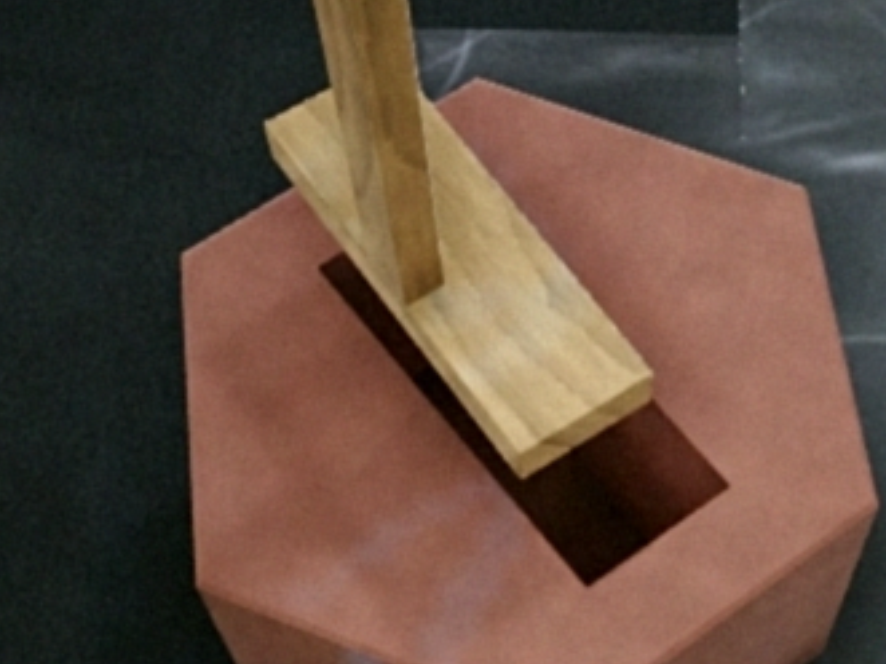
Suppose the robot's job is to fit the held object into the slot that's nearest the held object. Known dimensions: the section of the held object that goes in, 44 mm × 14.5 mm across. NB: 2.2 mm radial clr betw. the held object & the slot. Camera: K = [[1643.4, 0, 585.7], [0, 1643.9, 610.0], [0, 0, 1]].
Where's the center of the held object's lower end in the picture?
(455, 274)

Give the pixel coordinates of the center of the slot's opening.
(518, 373)

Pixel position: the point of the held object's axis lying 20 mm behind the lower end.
(438, 137)

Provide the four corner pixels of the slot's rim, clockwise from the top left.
(316, 267), (456, 181), (731, 486), (586, 588)

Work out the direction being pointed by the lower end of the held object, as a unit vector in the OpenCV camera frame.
[0.00, 0.39, 0.92]

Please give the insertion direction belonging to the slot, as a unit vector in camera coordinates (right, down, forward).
[-0.01, 0.39, 0.92]

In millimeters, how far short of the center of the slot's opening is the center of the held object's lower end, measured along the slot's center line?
19.1 mm

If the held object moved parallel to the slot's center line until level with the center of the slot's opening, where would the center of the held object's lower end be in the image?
(467, 378)

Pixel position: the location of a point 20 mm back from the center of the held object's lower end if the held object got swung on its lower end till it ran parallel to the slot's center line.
(439, 137)

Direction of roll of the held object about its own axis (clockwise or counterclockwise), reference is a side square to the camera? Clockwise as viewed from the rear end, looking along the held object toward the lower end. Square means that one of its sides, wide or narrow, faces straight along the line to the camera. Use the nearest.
counterclockwise

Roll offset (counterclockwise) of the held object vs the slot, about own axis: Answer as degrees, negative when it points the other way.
-3
